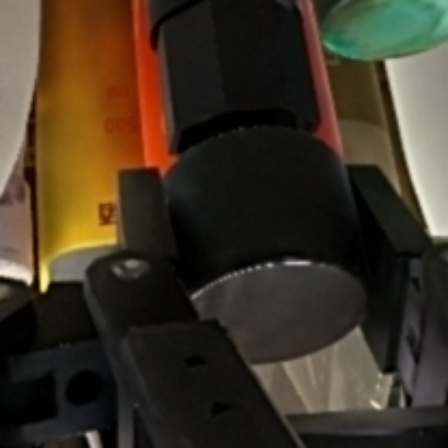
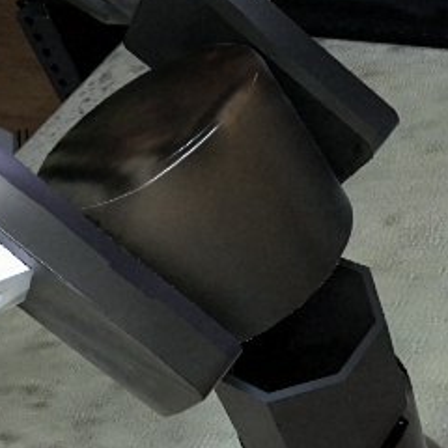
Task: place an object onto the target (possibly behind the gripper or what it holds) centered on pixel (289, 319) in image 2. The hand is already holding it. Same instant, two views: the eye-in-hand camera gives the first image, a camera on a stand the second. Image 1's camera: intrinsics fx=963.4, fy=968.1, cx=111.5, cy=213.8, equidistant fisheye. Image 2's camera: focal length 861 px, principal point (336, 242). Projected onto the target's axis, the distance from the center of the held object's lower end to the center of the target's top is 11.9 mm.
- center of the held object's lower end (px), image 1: (250, 192)
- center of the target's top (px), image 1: (243, 138)
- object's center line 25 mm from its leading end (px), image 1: (272, 315)
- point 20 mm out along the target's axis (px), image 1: (258, 243)
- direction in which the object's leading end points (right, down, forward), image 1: [-0.06, -0.79, 0.61]
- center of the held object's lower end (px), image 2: (245, 262)
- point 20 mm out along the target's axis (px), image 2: (254, 224)
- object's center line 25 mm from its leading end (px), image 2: (142, 121)
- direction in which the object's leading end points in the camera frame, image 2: [0.46, 0.71, 0.53]
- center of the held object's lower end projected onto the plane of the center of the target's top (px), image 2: (267, 315)
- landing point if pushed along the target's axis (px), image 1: (242, 130)
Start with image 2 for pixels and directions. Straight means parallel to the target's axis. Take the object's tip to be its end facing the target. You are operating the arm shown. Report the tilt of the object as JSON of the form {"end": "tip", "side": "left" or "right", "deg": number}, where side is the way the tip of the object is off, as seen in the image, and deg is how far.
{"end": "tip", "side": "right", "deg": 12}
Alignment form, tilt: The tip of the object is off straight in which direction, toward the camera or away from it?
The tip is off straight by 13° toward the camera.
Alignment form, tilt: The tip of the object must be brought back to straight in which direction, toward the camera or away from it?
The tip must be brought back 13° away from the camera.
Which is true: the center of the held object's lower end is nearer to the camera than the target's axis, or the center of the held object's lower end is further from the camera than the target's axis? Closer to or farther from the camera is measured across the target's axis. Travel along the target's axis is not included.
further
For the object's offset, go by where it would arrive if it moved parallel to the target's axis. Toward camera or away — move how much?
2.4 mm toward the camera.
